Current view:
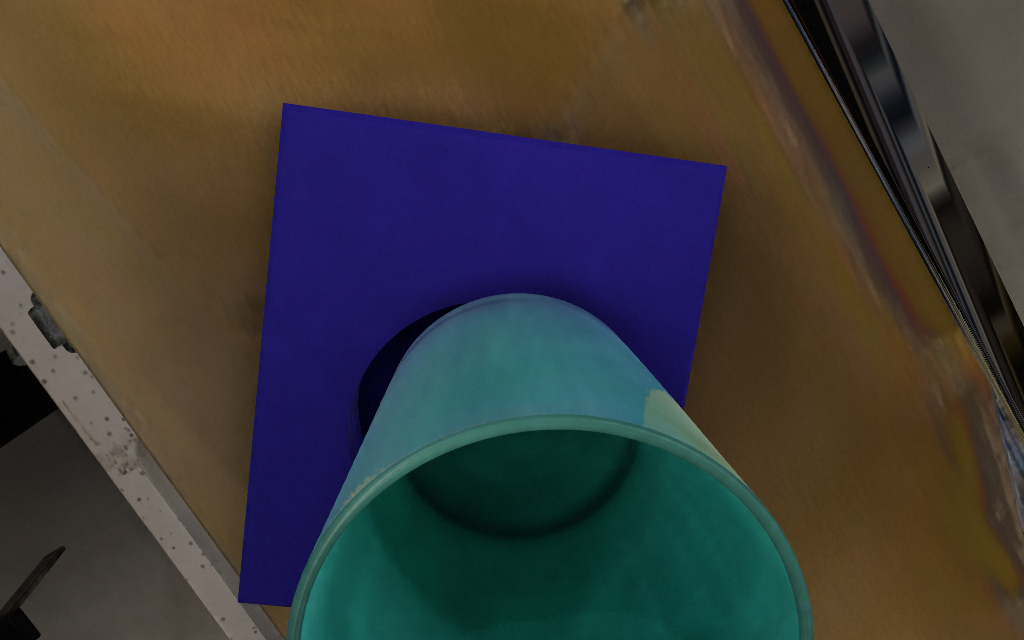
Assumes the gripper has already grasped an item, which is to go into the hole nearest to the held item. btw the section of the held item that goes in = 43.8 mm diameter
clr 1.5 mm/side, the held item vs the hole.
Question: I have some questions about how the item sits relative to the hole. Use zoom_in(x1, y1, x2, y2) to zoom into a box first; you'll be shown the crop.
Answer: zoom_in(190, 40, 790, 640)
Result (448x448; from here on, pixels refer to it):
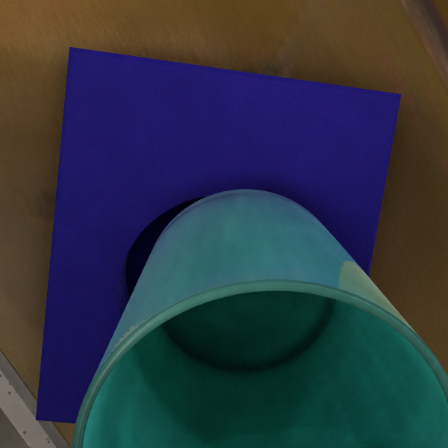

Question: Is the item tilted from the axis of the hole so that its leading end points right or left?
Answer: Right

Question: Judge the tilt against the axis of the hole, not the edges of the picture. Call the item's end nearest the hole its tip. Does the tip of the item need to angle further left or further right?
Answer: Further left

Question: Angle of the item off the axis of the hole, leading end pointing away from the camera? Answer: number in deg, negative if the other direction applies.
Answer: -1.3

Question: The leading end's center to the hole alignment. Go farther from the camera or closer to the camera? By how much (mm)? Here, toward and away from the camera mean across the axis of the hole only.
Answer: Farther, 4.5 mm

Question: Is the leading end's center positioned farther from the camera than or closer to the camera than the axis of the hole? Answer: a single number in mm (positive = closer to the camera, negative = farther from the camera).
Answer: 4.5

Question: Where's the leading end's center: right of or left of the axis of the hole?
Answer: Right

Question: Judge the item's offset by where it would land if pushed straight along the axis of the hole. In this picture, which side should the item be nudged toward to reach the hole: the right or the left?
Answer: It should be nudged toward the left.

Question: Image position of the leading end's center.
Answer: [244, 282]

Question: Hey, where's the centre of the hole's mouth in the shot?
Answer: [222, 295]

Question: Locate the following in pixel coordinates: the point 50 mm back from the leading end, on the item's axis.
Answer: [260, 395]

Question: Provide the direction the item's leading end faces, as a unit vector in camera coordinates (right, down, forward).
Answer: [-0.04, -0.22, 0.97]

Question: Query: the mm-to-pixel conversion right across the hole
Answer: 4.4

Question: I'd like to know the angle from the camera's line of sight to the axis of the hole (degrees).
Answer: 18.4°

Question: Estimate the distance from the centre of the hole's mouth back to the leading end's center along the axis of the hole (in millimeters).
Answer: 8.0 mm

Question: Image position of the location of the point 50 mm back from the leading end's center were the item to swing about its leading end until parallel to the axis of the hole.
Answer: [270, 385]

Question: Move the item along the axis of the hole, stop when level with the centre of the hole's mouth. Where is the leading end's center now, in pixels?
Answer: [241, 272]

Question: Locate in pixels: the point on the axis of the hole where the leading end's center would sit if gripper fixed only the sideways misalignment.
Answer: [223, 307]
